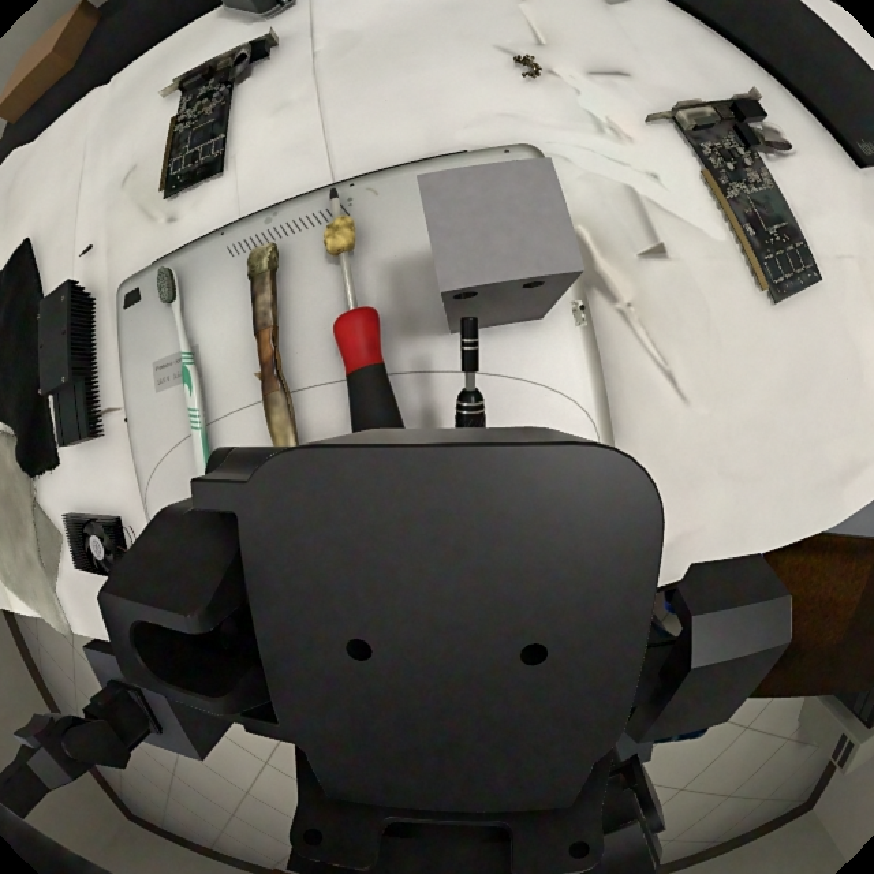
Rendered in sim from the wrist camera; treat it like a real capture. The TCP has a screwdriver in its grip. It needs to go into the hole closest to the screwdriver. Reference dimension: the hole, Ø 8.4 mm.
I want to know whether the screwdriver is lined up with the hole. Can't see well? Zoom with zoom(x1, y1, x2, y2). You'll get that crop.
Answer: zoom(410, 240, 550, 380)
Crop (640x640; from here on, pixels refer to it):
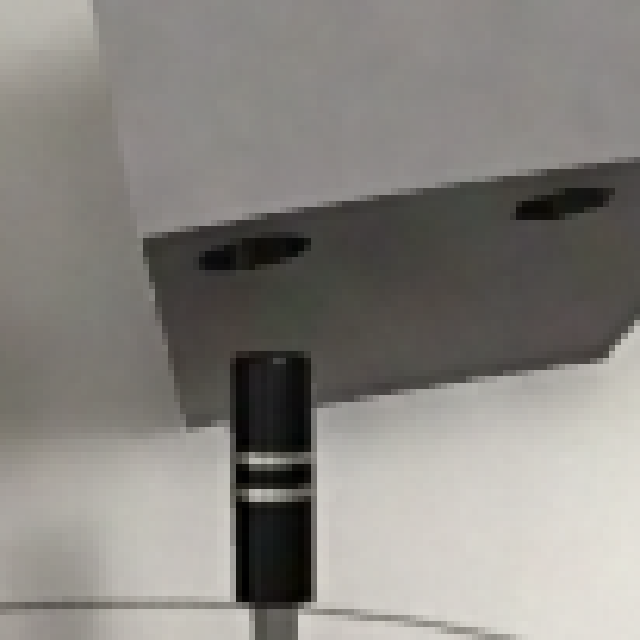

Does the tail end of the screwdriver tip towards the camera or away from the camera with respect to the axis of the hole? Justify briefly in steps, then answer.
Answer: If it were straight, the screwdriver would be seen about 78° from end-on
It's seen about 95° from end-on
Its tail end leans 95 - 78 = 17° away from the camera, so its leading end points towards the camera
Answer: Away

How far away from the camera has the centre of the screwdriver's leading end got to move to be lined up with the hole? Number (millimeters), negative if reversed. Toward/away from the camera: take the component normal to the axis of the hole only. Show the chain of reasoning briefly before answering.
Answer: Leading end at x=271, y=354, hole at x=253, y=253
Gap along the axis ≈ 7.7 mm
Pushed straight in, it lands at x=252, y=260
Its miss has a component of 6.5 px away from the camera
Scale that way ≈ 3.3 px/mm
Offset = 6.5 / 3.3 = 2.0 mm
Answer: -2.0

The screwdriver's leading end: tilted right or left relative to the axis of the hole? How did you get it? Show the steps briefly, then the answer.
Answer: Leading end at x=271, y=354
10 mm back along its center line: x=273, y=481
If it were straight, that would be at x=295, y=479
The difference has a component of 22.2 px left
At about 12.76 px/mm, that's 22.2 / 12.76 = 1.7 mm
Its tail end leans asin(1.7 / 10) = 10° that way, so its leading end points right
Answer: Right

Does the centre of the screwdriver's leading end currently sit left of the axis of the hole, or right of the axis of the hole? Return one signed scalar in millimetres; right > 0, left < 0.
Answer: -0.2
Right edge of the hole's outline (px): x=306, y=243
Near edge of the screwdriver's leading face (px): x=269, y=358
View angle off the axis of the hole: 75°
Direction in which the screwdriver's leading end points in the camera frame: [-0.03, -0.93, -0.36]
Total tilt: 19°
